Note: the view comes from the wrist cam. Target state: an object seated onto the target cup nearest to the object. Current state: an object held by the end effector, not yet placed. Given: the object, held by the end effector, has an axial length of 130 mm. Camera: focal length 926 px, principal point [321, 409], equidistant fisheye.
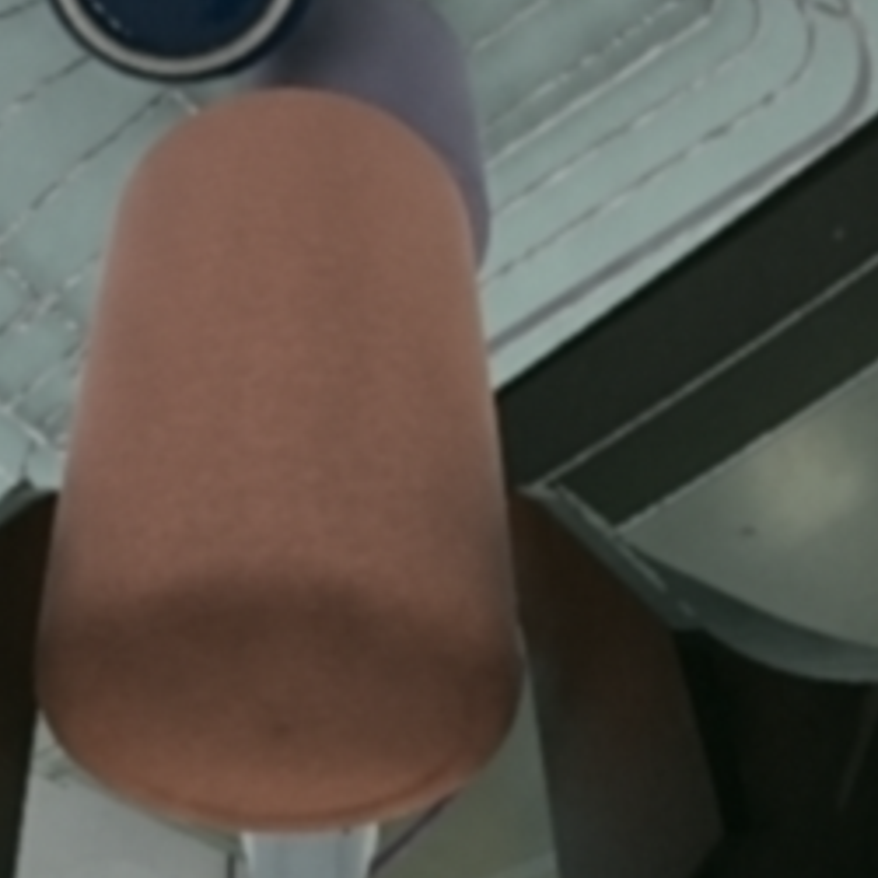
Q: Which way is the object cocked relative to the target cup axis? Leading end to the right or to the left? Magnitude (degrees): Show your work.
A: Leading end at [290, 261]
50 mm back along its center line: [286, 381]
If it were straight, that would be at [283, 383]
The difference has a component of 2.9 px to the right
At about 5.11 px/mm, that's 2.9 / 5.11 = 0.6 mm
Its back end leans asin(0.6 / 50) = 1° that way, so its leading end points to the left
Answer: Left, 1 degree

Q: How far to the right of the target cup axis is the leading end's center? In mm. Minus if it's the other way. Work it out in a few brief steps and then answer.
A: Leading end at [290, 261], target cup at [378, 241]
Gap along the axis ≈ 21.0 mm
Pushed straight on, it lands at [293, 223]
Its miss has a component of 84.5 px to the left
Scale that way ≈ 3.83 px/mm
Offset = 84.5 / 3.83 = 22.1 mm
Answer: -22.1

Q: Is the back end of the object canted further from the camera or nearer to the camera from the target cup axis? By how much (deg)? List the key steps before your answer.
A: Leading end at [290, 261]
50 mm back along its center line: [286, 381]
If it were straight, that would be at [283, 383]
The difference has a component of 1.7 px nearer to the camera
At about 4.16 px/mm, that's 1.7 / 4.16 = 0.4 mm
Its back end leans asin(0.4 / 50) = 0° that way
Answer: 0 degrees

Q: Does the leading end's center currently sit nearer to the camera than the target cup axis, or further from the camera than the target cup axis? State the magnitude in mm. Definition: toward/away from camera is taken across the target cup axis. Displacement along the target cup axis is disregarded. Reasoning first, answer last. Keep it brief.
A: Leading end at [290, 261], target cup at [378, 241]
Gap along the axis ≈ 21.0 mm
Pushed straight on, it lands at [293, 223]
Its miss has a component of 20.9 px nearer to the camera
Scale that way ≈ 3.41 px/mm
Offset = 20.9 / 3.41 = 6.1 mm
Answer: Nearer, 6.1 mm
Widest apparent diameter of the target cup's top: 221 px
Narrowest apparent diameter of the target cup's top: 196 px
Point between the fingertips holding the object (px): [280, 469]
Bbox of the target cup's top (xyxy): [266, 137, 487, 334]
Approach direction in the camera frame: [0.00, -0.61, 0.79]
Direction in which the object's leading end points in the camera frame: [-0.01, -0.60, 0.80]
